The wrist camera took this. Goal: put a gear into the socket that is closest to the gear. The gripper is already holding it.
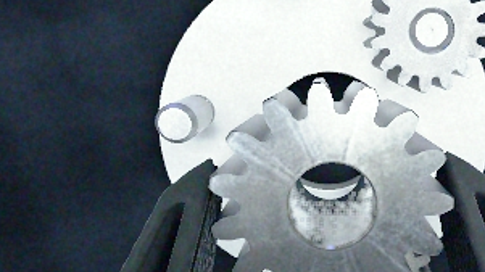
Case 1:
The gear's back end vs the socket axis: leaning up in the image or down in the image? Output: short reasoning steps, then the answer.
Leading end at [329, 168]
20 mm back along its center line: [331, 194]
If it were straight, that would be at [331, 200]
The difference has a component of 6.4 px up in the image
At about 5.09 px/mm, that's 6.4 / 5.09 = 1.3 mm
Its back end leans asin(1.3 / 20) = 4° that way, so its leading end points down in the image
So: up

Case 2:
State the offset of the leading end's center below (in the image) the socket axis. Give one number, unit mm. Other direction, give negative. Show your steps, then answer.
Leading end at [329, 168], socket at [328, 132]
Gap along the axis ≈ 71.0 mm
Pushed straight in, it lands at [326, 114]
Its miss has a component of 17.9 px up in the image
Scale that way ≈ 2.39 px/mm
Offset = 17.9 / 2.39 = 7.5 mm
So: -7.5

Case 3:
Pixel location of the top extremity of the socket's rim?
[328, 71]

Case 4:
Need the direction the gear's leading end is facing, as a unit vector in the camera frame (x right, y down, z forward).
[-0.04, -0.12, 0.99]

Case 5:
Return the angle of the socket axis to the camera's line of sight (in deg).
13

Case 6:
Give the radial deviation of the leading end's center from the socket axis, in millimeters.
7.5
